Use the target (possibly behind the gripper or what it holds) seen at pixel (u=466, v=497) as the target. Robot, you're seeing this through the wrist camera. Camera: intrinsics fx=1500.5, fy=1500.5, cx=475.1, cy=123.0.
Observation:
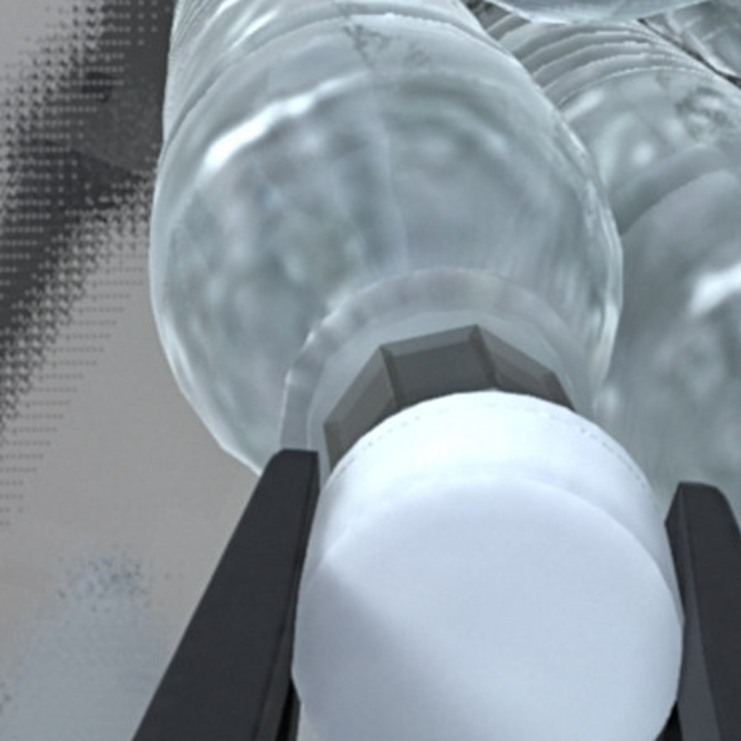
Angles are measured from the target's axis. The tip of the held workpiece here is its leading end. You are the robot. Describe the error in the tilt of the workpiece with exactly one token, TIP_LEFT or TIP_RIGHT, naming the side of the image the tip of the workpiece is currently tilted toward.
TIP_RIGHT
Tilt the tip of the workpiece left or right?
Left
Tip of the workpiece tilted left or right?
Right
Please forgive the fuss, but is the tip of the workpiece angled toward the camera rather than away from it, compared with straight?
No
